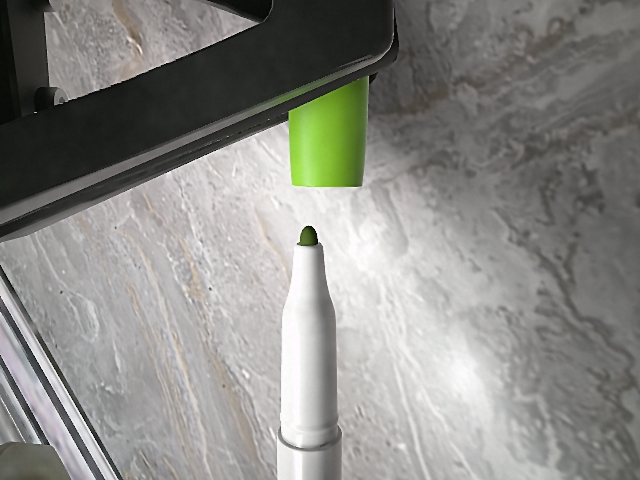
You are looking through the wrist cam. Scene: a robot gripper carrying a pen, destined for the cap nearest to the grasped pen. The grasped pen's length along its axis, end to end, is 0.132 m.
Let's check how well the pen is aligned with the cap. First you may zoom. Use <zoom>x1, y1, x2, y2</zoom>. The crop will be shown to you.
<zoom>140, 130, 490, 480</zoom>
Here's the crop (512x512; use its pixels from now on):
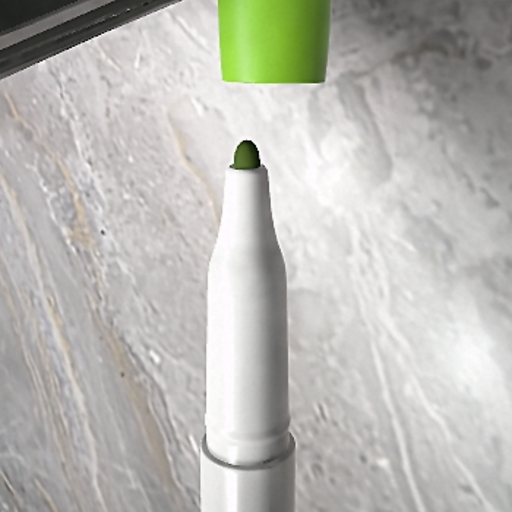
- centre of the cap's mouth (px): (273, 81)
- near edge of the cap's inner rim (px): (274, 83)
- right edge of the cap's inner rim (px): (319, 82)
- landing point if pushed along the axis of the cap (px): (247, 83)
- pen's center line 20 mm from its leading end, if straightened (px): (244, 339)
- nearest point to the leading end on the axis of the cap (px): (272, 132)
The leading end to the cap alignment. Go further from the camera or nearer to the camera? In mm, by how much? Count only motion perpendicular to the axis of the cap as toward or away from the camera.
Unclear from this view: somewhere between 5.0 mm nearer and 12.0 mm further. A closer look or another angle would help.
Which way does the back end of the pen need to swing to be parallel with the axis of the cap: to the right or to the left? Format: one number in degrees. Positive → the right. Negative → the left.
-1
